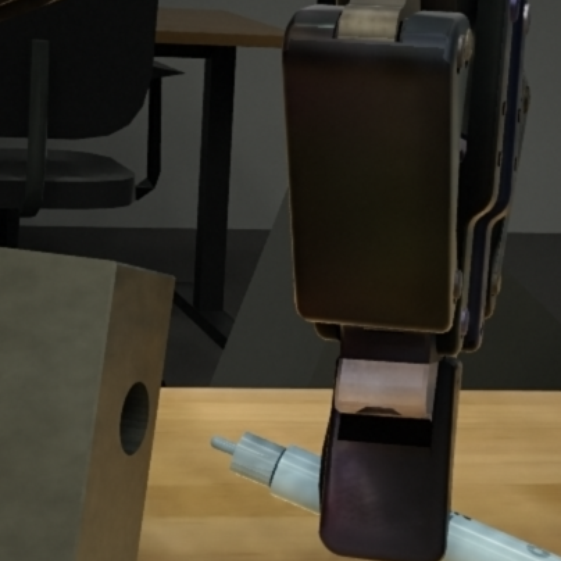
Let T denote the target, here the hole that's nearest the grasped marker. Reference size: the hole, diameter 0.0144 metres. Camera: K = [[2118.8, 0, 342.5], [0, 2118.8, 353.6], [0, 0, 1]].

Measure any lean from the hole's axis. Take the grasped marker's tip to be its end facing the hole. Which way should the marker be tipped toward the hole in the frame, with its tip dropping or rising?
dropping
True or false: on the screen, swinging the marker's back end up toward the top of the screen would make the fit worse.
False
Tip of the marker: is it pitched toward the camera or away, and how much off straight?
Toward, 7°
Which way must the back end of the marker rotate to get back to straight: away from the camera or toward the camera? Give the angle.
Toward the camera, 7°
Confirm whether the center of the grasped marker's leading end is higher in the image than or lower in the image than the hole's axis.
Lower
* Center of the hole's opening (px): (134, 418)
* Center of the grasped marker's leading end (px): (211, 440)
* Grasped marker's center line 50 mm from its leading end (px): (451, 541)
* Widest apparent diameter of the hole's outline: 75 px
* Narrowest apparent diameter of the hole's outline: 28 px
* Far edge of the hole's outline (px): (148, 420)
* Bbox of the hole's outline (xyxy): [119, 381, 149, 455]
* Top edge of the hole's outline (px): (140, 381)
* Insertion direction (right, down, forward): [-0.95, -0.13, 0.28]
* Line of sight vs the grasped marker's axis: 78°
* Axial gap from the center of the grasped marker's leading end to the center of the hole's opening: 16 mm
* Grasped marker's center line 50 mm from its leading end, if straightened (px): (463, 477)
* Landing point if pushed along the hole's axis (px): (133, 428)
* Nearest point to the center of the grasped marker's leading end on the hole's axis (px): (212, 429)
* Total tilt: 16°
